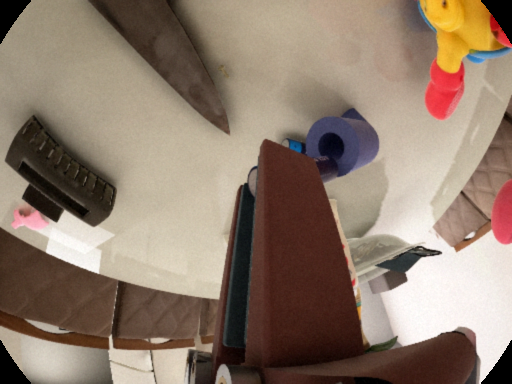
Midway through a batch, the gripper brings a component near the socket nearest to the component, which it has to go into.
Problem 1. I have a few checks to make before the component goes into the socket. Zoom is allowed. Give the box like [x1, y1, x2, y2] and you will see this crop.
[270, 110, 380, 220]
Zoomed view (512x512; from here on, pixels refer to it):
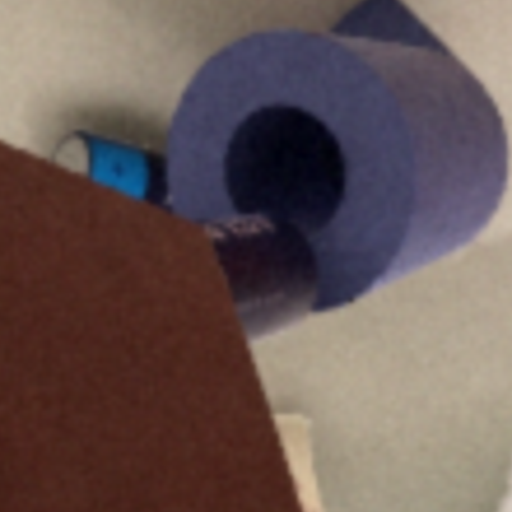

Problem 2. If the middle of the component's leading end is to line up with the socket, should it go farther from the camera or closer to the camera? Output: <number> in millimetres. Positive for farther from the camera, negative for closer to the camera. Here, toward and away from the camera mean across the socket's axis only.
-1.8

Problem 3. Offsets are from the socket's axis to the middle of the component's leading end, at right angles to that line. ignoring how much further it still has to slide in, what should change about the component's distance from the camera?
make it closer

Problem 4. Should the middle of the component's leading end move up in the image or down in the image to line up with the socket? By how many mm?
10.9 mm up

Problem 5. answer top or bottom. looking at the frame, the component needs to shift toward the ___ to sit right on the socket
top

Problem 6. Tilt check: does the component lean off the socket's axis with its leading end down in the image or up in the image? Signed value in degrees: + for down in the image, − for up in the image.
3

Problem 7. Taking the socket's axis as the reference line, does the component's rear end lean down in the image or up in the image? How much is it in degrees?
3° up
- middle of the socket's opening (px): [282, 173]
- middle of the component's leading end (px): [266, 274]
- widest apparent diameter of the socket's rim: 138 px
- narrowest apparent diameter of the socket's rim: 119 px
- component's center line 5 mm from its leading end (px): [244, 279]
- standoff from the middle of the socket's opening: 7.3 mm
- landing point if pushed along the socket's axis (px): [294, 264]
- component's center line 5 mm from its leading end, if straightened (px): [246, 281]
